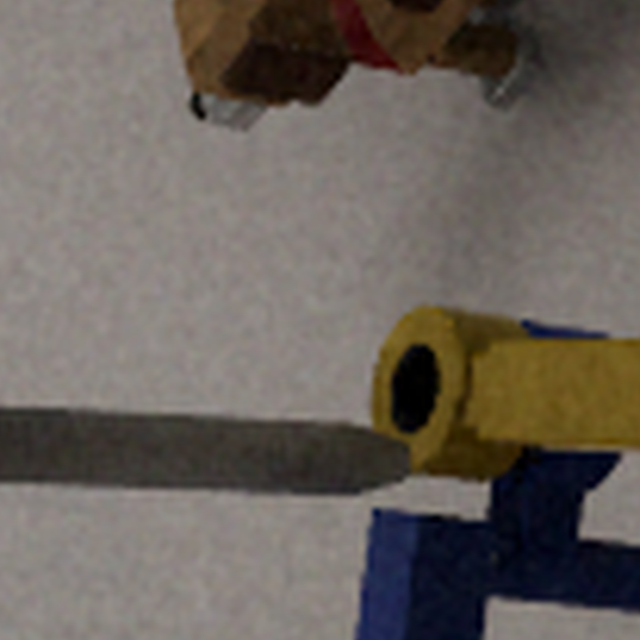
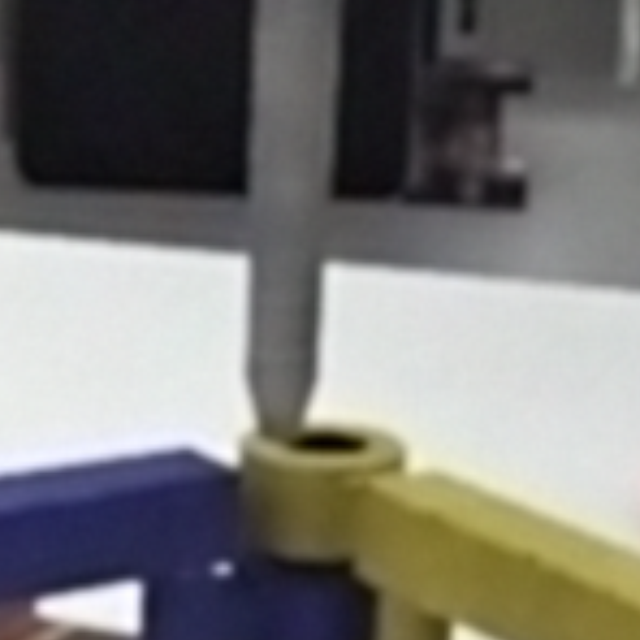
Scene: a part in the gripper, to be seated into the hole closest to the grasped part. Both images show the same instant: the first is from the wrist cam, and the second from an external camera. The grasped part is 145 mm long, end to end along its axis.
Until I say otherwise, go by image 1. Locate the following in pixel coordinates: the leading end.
x=399, y=462

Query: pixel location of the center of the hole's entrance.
x=413, y=389

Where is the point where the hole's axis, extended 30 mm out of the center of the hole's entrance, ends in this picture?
x=97, y=346

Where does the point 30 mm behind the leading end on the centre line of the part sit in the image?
x=94, y=448

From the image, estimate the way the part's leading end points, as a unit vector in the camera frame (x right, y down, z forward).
[0.88, -0.03, 0.47]

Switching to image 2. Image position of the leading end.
x=278, y=435

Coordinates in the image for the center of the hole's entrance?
x=323, y=442

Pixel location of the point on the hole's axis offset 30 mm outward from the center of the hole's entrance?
x=341, y=74

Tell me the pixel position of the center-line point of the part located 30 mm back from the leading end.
x=295, y=65

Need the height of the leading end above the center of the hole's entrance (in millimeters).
2 mm

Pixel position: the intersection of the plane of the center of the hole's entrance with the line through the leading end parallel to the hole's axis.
x=277, y=459

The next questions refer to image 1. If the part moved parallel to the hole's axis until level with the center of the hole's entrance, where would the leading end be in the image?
x=419, y=464

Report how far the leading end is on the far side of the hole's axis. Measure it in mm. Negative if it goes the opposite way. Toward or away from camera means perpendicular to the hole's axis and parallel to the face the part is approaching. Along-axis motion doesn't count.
-3

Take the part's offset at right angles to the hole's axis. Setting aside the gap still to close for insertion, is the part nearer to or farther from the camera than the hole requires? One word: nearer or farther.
nearer

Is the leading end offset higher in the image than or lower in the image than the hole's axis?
Lower

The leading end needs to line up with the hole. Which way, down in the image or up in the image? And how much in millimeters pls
Up, 6 mm

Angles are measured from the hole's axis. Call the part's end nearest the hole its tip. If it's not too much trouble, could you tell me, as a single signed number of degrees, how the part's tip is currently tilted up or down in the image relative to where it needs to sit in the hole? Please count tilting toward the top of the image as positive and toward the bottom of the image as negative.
+3°

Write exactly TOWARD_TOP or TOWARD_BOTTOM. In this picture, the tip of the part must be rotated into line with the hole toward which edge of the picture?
TOWARD_BOTTOM

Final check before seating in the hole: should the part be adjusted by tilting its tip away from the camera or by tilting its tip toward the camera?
It should be adjusted by tilting its tip 5° toward the camera.

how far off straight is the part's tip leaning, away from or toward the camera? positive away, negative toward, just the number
+5°
